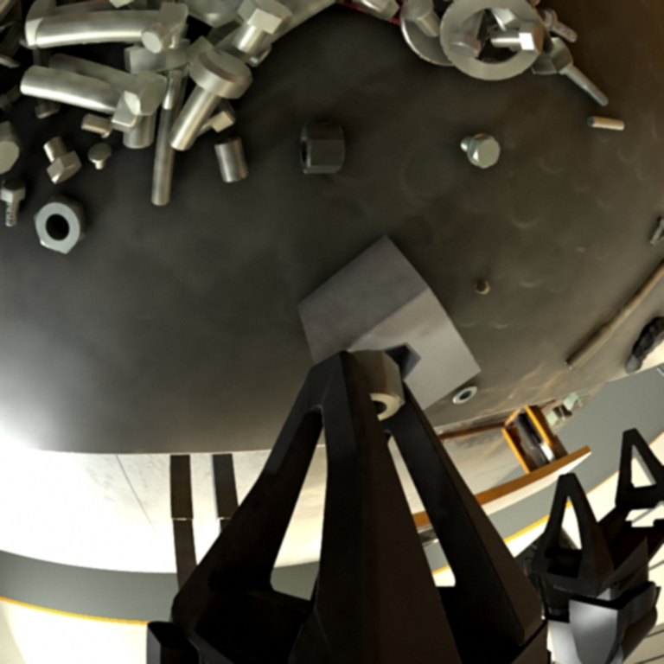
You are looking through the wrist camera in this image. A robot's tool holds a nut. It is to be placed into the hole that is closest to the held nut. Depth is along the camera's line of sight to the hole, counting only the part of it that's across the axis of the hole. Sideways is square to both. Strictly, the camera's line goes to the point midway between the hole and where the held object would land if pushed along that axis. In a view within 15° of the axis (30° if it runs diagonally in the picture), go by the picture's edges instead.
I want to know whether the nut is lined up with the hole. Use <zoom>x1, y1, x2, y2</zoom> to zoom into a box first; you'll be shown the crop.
<zoom>230, 200, 500, 470</zoom>
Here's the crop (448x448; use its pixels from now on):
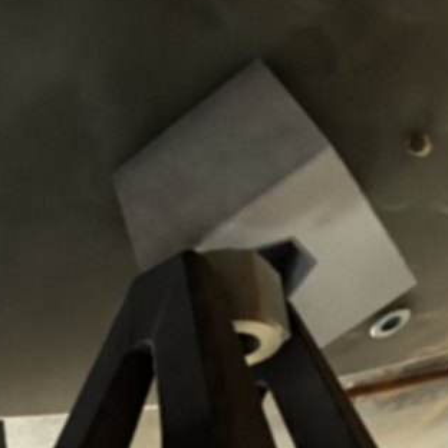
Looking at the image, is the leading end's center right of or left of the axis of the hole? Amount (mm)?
Left, 6.8 mm
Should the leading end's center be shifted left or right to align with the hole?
Right
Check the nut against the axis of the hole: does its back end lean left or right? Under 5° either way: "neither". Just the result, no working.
Left
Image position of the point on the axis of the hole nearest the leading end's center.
(275, 305)
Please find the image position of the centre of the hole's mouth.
(263, 279)
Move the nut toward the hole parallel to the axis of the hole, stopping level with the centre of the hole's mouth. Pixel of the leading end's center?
(209, 248)
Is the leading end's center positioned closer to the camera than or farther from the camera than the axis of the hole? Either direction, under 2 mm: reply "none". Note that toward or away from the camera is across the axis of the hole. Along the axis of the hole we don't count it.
Closer
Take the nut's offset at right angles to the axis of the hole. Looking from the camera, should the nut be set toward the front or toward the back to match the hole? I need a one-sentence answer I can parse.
It should be set toward the back.
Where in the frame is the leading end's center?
(221, 277)
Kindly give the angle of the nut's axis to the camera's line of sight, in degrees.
56°
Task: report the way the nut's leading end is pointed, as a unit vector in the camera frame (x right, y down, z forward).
[-0.04, -0.76, 0.64]
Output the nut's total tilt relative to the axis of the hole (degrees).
14°
